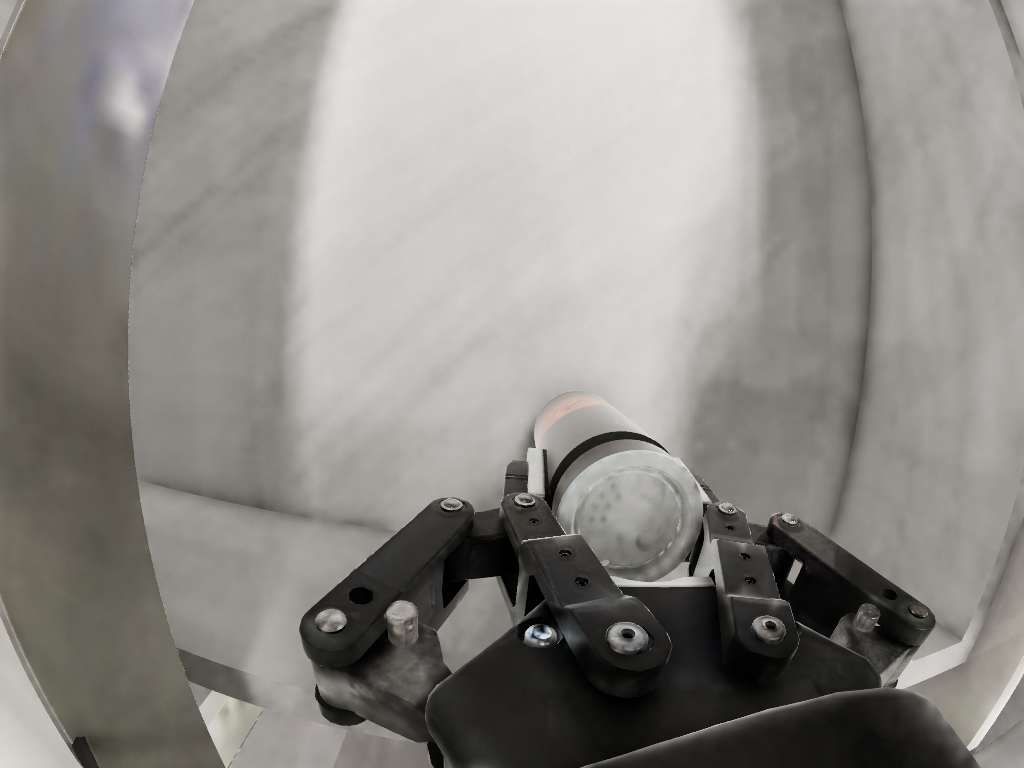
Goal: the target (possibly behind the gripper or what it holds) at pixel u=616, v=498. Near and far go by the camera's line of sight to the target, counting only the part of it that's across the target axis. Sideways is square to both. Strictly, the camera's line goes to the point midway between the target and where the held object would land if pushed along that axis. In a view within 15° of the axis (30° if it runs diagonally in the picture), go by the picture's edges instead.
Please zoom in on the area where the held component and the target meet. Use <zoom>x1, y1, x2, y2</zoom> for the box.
<zoom>540, 370, 780, 610</zoom>
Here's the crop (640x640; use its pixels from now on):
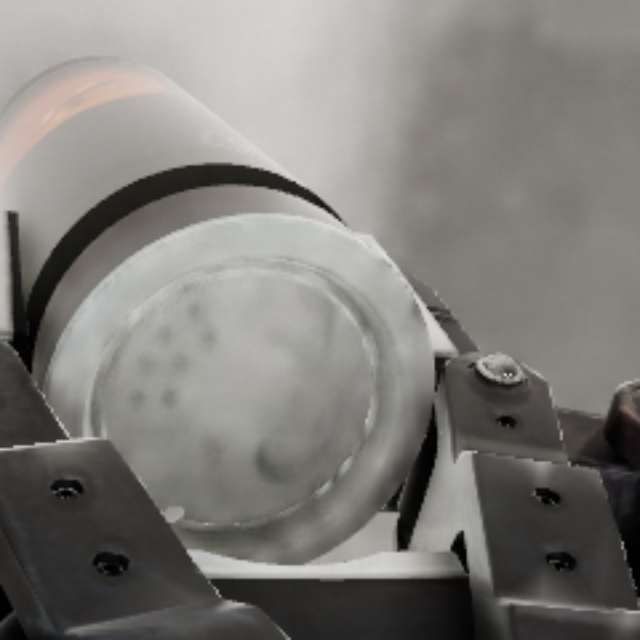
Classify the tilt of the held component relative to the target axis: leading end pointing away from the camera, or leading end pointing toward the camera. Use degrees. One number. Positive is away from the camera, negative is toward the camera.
1
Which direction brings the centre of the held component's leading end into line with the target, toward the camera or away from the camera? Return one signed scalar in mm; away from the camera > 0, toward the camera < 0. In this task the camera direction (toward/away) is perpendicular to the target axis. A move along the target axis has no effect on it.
-2.1
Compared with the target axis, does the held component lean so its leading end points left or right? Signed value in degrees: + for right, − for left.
0
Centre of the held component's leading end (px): (219, 365)
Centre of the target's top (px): (204, 341)
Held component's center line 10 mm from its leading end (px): (239, 402)
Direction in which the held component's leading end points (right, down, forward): [0.02, -0.12, 0.99]
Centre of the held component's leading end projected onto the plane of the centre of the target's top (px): (213, 355)
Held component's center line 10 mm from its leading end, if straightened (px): (240, 403)
